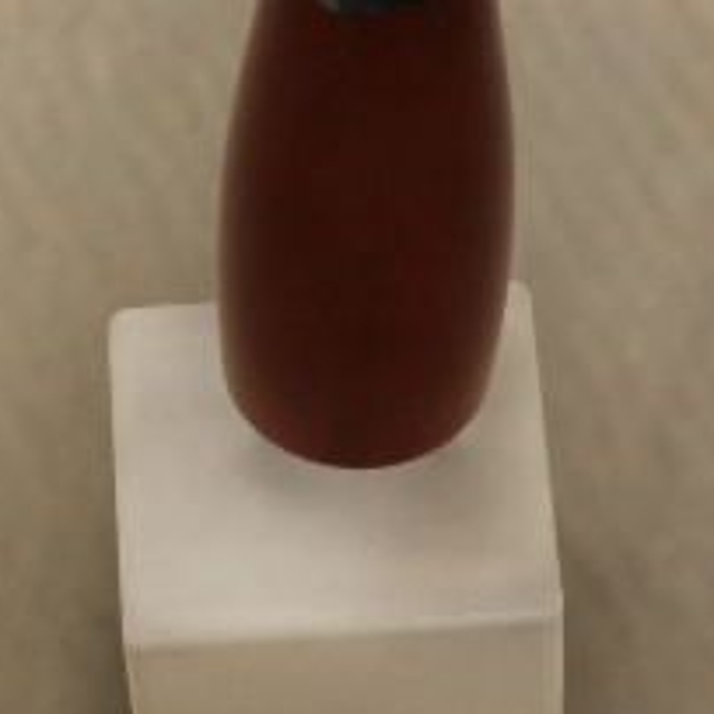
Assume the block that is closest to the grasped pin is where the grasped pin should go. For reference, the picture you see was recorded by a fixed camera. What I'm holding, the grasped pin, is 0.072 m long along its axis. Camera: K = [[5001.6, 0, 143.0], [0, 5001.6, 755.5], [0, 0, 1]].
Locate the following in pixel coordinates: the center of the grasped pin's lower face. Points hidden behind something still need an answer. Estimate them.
(356, 369)
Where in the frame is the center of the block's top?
(329, 449)
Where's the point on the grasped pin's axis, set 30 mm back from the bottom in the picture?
(375, 59)
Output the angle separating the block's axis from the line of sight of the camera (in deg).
37 degrees
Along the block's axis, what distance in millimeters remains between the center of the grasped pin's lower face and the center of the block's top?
8.3 mm
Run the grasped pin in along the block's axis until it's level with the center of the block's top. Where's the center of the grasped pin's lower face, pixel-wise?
(360, 444)
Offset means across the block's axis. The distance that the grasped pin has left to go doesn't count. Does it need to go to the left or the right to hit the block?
left
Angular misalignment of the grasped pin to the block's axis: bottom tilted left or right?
left
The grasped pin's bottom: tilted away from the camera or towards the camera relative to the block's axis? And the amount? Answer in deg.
towards, 1 degree
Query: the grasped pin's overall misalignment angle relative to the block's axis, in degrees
4 degrees
